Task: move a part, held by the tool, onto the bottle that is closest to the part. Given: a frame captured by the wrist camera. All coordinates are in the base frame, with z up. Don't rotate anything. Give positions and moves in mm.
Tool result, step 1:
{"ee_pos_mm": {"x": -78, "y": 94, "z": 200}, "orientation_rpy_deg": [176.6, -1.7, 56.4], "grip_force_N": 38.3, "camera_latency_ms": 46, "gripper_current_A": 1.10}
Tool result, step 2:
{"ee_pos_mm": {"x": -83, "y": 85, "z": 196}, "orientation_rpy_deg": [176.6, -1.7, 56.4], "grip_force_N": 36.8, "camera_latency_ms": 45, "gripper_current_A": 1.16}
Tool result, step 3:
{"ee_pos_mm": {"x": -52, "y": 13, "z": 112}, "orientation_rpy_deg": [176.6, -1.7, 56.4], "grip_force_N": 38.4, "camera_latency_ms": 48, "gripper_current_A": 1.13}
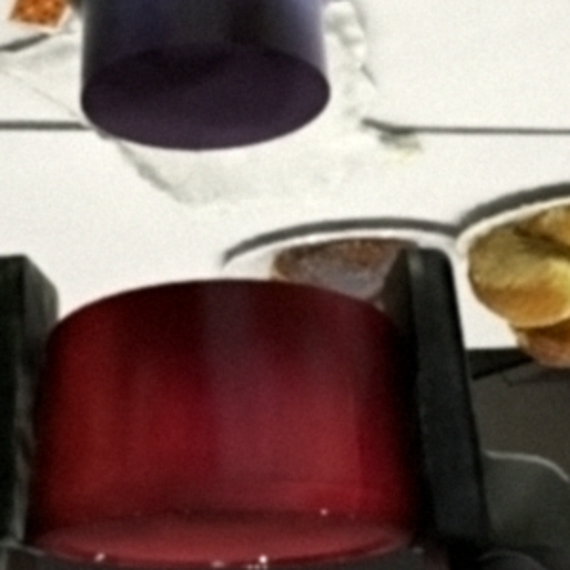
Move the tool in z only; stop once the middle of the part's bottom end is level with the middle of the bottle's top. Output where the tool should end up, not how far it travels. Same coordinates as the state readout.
{"x": -52, "y": 13, "z": 72}
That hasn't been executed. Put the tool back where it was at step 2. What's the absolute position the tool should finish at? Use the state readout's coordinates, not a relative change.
{"x": -83, "y": 85, "z": 196}
